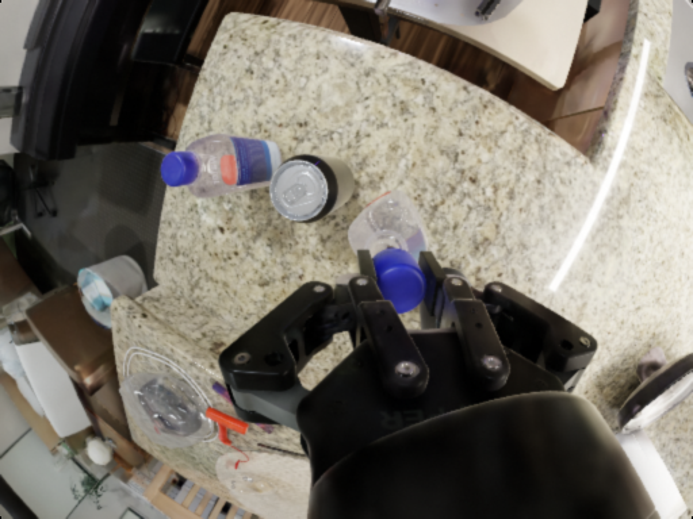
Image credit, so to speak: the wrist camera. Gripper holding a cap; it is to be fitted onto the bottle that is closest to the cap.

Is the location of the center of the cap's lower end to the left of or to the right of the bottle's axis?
right
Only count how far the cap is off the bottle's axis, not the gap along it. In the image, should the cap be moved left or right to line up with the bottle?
Left
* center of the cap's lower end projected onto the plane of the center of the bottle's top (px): [394, 255]
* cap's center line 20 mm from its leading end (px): [398, 289]
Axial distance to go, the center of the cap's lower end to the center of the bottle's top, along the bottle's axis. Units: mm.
Can't tell exactly at this size: roughly 19 to 40 mm. A closer look would settle it.
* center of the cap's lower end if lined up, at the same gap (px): [380, 276]
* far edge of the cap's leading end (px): [388, 295]
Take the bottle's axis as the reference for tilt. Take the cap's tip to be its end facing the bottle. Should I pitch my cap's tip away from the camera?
Yes.
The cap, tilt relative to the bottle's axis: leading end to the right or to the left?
left
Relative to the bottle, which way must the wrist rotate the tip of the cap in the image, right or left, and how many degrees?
Right, 13 degrees
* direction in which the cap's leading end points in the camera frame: [-0.03, -0.39, 0.92]
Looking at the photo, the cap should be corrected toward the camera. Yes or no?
No
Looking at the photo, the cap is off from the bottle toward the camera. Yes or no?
Yes
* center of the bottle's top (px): [384, 258]
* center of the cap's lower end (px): [392, 272]
